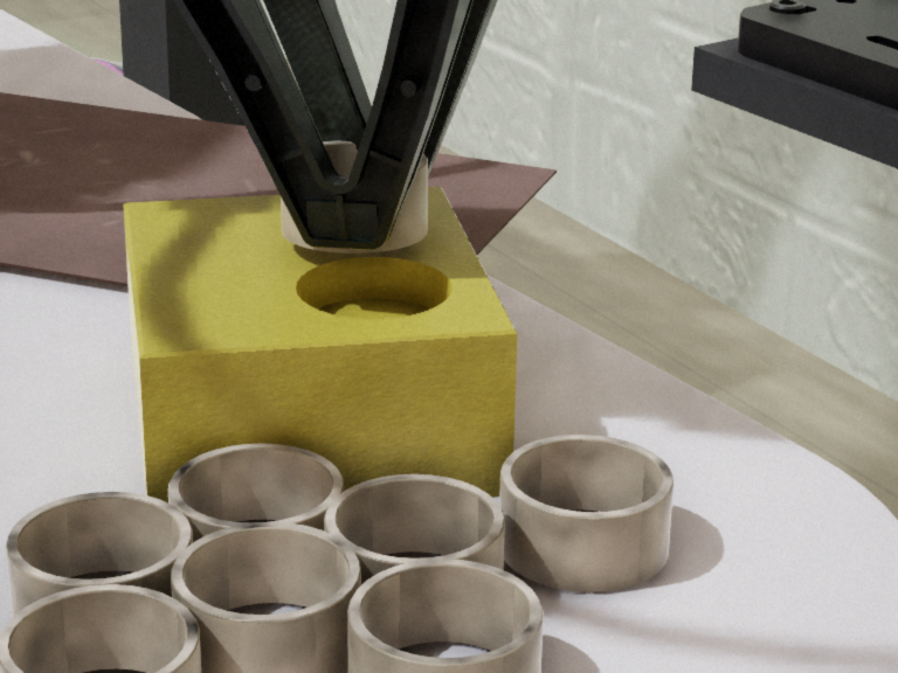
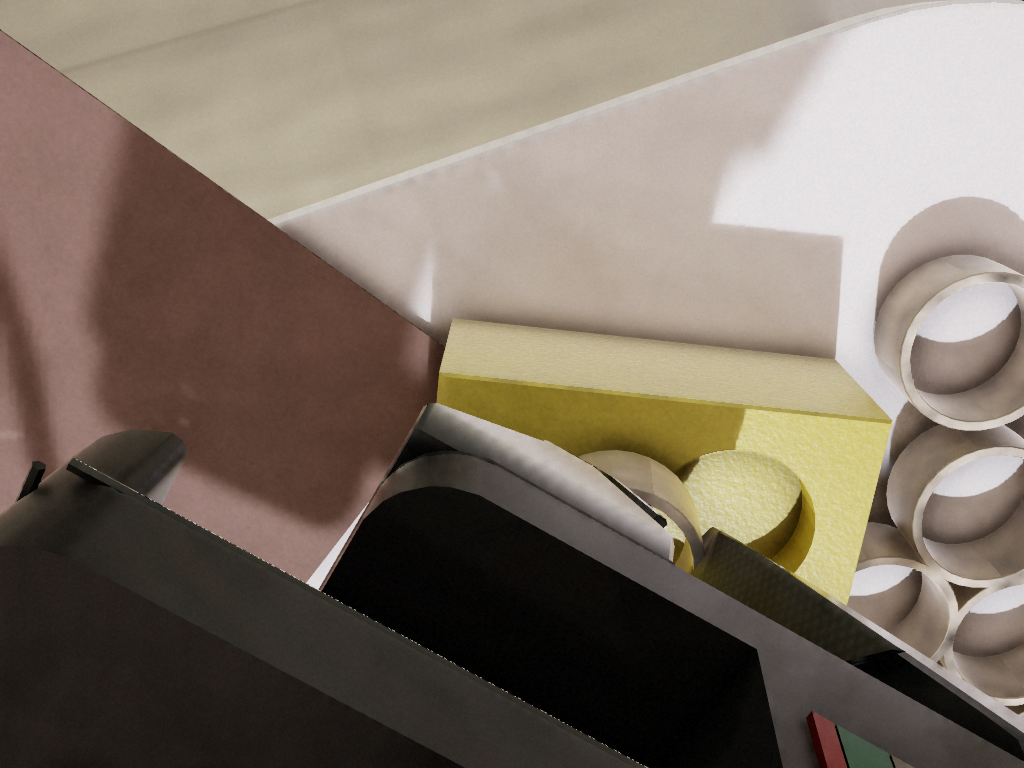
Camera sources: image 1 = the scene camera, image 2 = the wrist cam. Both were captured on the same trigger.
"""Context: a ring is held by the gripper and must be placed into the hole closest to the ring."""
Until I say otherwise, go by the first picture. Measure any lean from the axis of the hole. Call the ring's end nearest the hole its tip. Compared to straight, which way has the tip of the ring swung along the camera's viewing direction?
Toward the camera
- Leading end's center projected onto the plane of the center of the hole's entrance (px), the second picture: (611, 520)
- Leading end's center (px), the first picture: (354, 230)
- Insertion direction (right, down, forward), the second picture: [0.01, -0.33, 0.95]
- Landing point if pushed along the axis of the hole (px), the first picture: (354, 246)
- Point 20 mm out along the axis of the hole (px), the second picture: (757, 596)
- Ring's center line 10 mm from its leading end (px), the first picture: (354, 175)
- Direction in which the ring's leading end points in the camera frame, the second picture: [0.08, -0.31, 0.95]
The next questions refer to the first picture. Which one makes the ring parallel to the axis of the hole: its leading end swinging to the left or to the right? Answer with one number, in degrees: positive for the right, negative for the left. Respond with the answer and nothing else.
0
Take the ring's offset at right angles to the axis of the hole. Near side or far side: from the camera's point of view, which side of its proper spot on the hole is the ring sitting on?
Far side
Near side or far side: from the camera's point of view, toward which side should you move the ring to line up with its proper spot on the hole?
Near side
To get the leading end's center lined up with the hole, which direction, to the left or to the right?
Right
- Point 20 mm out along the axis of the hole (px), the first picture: (373, 174)
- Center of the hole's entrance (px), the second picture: (729, 528)
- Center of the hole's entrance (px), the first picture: (374, 286)
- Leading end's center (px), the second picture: (612, 528)
